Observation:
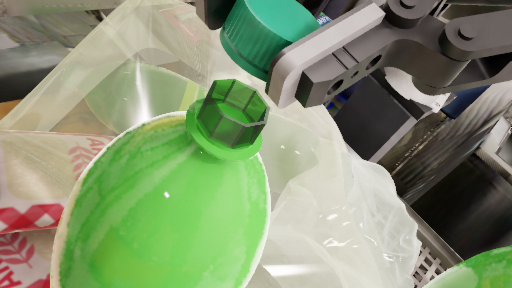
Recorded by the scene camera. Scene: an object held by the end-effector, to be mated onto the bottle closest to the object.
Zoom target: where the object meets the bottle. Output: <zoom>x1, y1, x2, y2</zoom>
<zoom>140, 0, 320, 180</zoom>
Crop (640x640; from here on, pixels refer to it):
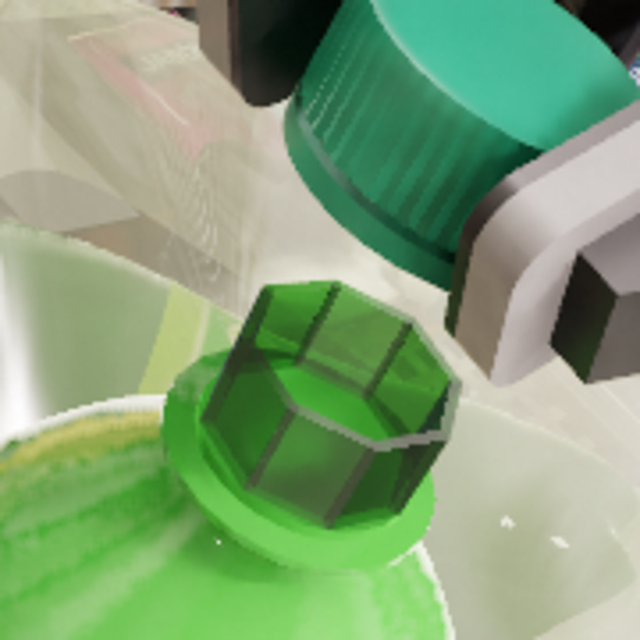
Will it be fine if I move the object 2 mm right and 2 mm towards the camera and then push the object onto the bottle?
No. That move goes the wrong way. Tilt the object's back end 2° left, pivoting on its bottom. Move the object 2 mm right and 2 mm away from the camera. Then slide it straight on.
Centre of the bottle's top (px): (355, 360)
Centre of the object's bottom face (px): (433, 189)
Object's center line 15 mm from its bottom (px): (512, 61)
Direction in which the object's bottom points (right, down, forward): [-0.47, 0.63, 0.62]
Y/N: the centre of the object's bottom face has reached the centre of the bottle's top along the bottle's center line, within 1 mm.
No
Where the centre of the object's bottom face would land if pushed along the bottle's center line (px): (334, 363)
